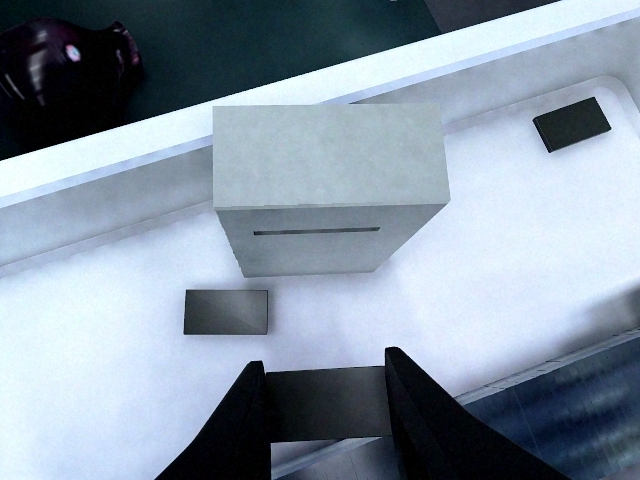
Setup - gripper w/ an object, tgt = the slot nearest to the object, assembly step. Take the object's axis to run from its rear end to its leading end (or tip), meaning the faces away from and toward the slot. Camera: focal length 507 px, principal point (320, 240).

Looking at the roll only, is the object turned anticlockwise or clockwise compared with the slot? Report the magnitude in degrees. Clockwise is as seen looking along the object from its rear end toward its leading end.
5 deg anticlockwise
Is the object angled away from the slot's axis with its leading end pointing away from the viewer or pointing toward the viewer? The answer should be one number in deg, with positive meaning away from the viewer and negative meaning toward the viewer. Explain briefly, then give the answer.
Leading end at (326, 368)
10 mm back along its center line: (329, 414)
If it were straight, that would be at (329, 414)
The difference has a component of 0.1 px toward the viewer
At about 0.5 px/mm, that's 0.1 / 0.5 = 0.2 mm
Its rear end leans asin(0.2 / 10) = 1° that way, so its leading end points away from the viewer
So: +1
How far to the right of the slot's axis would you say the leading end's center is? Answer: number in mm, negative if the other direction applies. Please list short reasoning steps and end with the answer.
Leading end at (326, 368), slot at (317, 231)
Gap along the axis ≈ 31.1 mm
Pushed straight in, it lands at (319, 237)
Its miss has a component of 1.7 px to the right
Scale that way ≈ 4.21 px/mm
Offset = 1.7 / 4.21 = 0.4 mm
So: +0.4
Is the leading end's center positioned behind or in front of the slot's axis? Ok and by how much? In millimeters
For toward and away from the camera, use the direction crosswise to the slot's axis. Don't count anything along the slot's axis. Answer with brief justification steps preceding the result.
Leading end at (326, 368), slot at (317, 231)
Gap along the axis ≈ 31.1 mm
Pushed straight in, it lands at (319, 237)
Its miss has a component of 6.1 px away from the viewer
Scale that way ≈ 0.98 px/mm
Offset = 6.1 / 0.98 = 6.2 mm
So: 6.2 mm behind
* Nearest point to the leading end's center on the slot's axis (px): (324, 369)
